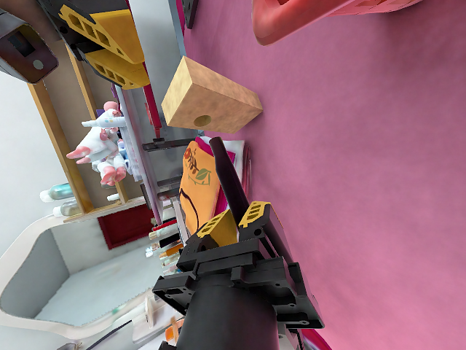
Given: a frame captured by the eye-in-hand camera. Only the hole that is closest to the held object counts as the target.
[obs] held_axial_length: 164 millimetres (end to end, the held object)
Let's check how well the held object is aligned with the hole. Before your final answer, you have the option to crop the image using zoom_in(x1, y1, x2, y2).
zoom_in(160, 100, 260, 200)
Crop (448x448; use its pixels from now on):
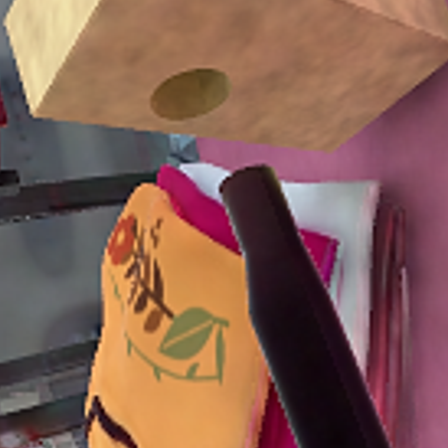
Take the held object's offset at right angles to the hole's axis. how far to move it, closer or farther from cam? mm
closer, 7.0 mm
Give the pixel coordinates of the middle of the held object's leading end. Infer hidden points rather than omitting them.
[246, 178]
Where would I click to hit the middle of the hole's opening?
[191, 95]
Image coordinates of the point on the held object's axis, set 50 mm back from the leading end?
[303, 338]
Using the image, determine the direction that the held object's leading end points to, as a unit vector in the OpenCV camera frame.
[-0.34, -0.93, 0.13]
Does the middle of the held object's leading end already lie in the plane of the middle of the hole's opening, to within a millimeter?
No
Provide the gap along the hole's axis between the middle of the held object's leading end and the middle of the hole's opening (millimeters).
25.3 mm
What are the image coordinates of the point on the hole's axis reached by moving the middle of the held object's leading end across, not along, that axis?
[217, 175]
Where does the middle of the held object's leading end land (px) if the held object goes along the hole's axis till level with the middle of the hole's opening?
[220, 101]
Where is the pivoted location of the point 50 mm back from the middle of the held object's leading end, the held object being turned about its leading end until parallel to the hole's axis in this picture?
[300, 339]
